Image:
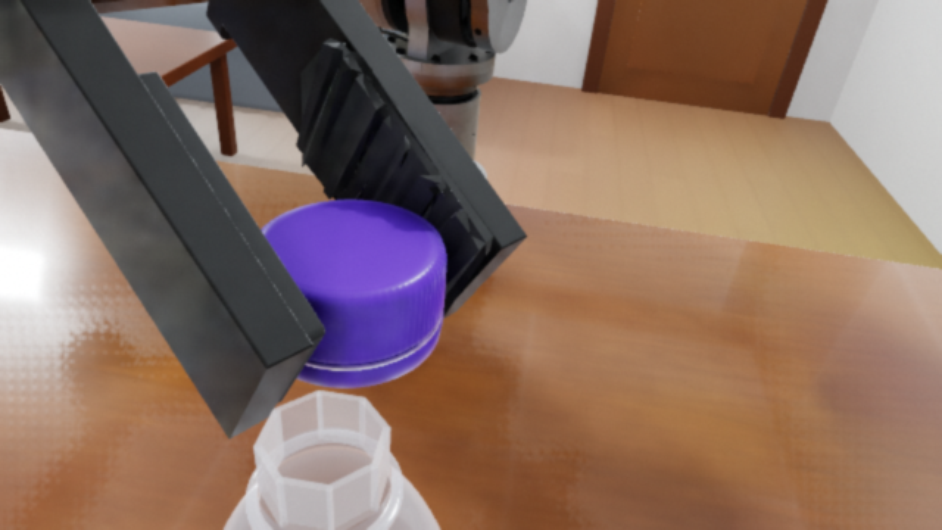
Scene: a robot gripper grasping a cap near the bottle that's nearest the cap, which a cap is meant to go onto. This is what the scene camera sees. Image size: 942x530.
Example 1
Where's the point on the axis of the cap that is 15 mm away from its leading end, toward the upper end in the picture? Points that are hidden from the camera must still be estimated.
(349, 249)

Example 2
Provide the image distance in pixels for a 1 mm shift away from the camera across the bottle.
4.1

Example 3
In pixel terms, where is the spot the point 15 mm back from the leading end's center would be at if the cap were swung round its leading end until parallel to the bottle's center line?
(350, 248)

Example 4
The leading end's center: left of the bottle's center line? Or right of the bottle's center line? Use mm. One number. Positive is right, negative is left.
5.4

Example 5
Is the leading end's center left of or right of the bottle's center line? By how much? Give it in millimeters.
right, 5.4 mm

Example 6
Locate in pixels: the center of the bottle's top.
(324, 436)

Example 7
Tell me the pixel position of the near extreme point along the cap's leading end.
(356, 388)

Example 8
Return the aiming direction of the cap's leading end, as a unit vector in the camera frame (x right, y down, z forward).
[-0.08, 0.83, 0.56]

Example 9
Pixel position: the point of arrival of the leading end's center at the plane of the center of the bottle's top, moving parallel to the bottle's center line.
(353, 432)

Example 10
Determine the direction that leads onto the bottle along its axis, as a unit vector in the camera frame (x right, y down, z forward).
[-0.09, 0.83, 0.55]

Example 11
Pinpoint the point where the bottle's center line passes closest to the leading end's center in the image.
(318, 327)

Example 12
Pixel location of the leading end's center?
(352, 324)

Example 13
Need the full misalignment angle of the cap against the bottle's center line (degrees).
1°
